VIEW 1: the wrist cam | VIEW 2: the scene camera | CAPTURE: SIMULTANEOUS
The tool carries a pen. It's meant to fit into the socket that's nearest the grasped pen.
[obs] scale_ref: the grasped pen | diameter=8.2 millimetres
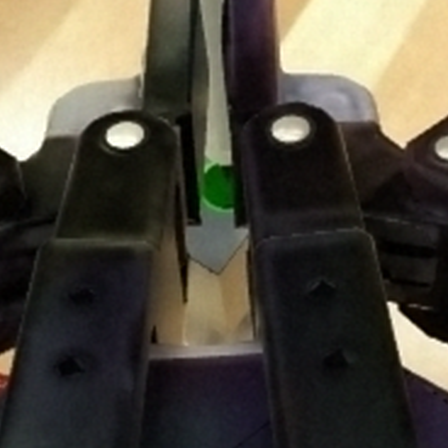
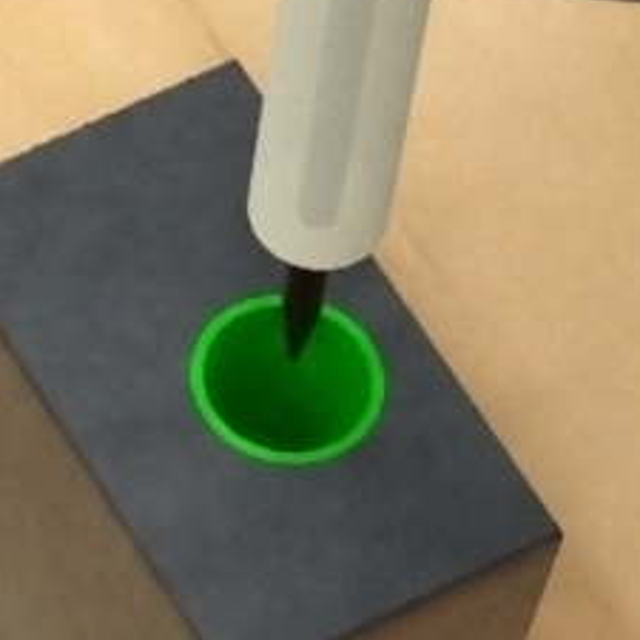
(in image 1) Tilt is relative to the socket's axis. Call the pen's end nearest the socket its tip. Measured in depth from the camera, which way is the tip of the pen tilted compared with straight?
Toward the camera
